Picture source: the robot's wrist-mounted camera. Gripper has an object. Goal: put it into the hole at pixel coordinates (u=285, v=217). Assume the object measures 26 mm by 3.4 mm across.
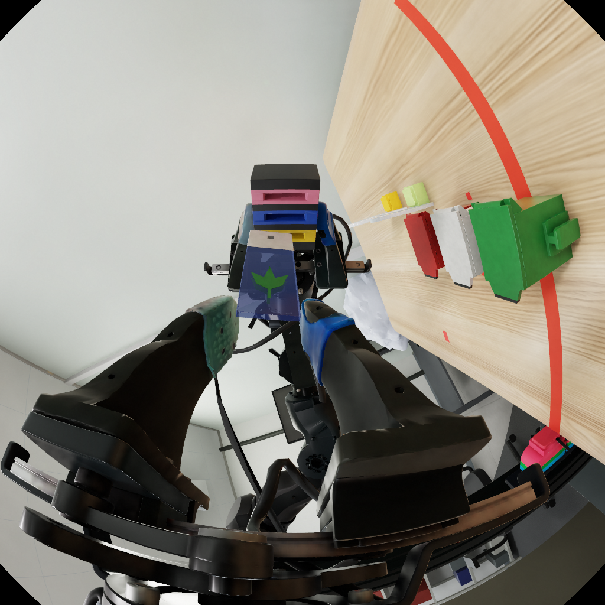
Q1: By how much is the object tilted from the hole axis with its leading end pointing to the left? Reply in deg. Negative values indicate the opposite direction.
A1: 1
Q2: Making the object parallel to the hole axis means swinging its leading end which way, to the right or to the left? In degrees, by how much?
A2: right, 1 deg
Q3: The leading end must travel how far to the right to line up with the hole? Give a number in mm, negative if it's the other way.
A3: 9.0
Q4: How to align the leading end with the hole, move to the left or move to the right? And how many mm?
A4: right, 9.0 mm
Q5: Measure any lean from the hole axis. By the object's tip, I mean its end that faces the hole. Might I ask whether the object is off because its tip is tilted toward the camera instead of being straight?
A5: No
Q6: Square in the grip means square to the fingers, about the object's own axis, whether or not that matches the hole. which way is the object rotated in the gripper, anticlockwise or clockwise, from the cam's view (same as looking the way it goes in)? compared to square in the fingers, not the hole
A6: clockwise
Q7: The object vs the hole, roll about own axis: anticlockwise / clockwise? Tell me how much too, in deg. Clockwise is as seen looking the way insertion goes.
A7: clockwise, 8 deg
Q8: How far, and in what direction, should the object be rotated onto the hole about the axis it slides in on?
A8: 8 degrees counterclockwise
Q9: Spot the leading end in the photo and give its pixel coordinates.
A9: (270, 233)
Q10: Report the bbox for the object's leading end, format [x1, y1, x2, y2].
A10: [249, 229, 291, 238]
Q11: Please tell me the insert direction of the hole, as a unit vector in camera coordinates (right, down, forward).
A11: [-0.04, -0.76, 0.64]
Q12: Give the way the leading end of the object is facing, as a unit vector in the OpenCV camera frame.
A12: [-0.08, -0.64, 0.77]
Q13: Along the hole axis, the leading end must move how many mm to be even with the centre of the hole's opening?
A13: 20.6 mm
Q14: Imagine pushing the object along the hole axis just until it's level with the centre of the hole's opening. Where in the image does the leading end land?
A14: (272, 216)
